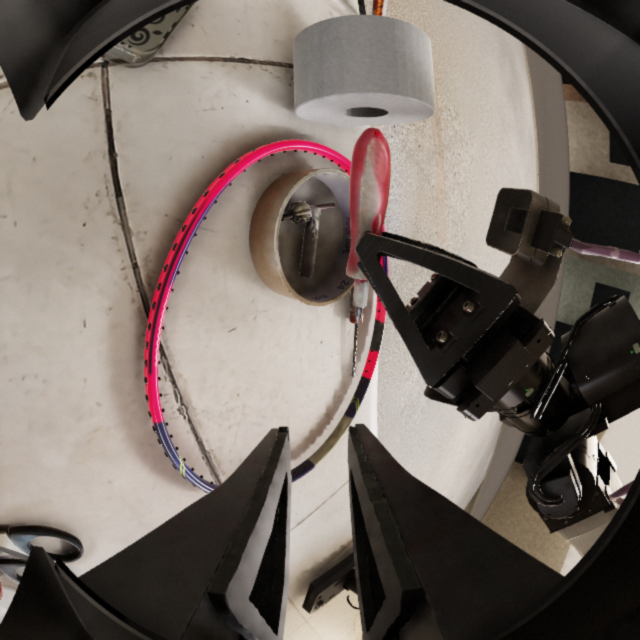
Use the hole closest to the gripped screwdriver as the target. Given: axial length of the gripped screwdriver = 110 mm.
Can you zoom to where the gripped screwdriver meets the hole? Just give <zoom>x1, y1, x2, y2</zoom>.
<zoom>280, 70, 470, 260</zoom>
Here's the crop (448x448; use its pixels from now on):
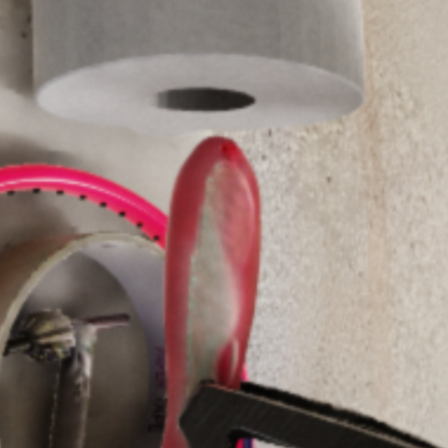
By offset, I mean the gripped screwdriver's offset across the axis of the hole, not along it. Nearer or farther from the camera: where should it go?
farther
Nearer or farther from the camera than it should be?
nearer
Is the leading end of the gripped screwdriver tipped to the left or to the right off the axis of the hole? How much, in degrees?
4.1° right
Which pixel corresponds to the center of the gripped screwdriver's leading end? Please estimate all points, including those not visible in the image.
(219, 137)
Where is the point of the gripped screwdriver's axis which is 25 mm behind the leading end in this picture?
(213, 248)
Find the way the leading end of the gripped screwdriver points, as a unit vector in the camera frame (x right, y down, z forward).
[0.05, -0.92, -0.39]
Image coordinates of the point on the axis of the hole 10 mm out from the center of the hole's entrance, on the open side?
(201, 140)
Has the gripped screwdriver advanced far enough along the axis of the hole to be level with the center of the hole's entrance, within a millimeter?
no
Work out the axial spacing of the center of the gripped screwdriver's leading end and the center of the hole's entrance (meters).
0.0123
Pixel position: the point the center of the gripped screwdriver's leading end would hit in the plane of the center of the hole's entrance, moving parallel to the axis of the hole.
(217, 84)
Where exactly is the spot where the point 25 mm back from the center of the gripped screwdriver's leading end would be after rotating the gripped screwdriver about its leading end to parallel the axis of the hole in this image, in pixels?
(221, 248)
